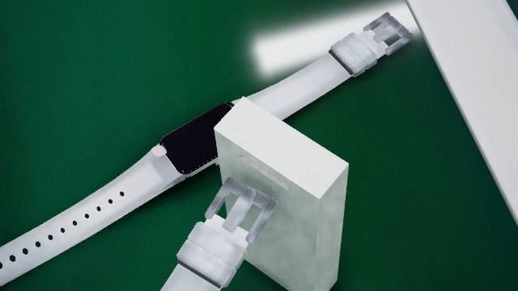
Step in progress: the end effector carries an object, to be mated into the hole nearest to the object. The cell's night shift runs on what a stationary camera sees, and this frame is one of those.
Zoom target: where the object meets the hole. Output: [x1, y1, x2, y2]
[120, 81, 330, 291]
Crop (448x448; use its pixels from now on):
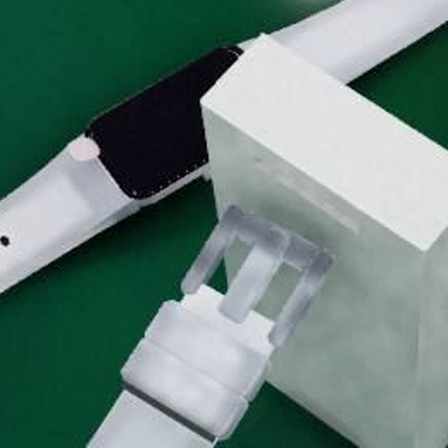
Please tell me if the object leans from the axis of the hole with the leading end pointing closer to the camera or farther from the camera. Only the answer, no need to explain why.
Closer
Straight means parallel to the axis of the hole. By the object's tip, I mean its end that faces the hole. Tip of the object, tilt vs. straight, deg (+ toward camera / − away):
10°
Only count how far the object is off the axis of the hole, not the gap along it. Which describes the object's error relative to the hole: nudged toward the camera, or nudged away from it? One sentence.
It's nudged away from the camera.
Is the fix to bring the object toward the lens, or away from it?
Toward the lens, 5.8 mm.
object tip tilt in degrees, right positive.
-8
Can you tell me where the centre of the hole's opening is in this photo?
[304, 191]
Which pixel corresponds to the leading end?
[286, 227]
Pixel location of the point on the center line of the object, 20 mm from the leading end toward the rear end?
[220, 328]
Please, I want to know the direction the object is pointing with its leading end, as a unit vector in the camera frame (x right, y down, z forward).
[0.54, -0.81, 0.22]
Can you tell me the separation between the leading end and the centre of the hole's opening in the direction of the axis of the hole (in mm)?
4.6
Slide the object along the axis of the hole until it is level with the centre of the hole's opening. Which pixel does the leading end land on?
[303, 207]
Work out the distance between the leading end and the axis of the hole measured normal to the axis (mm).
6.0
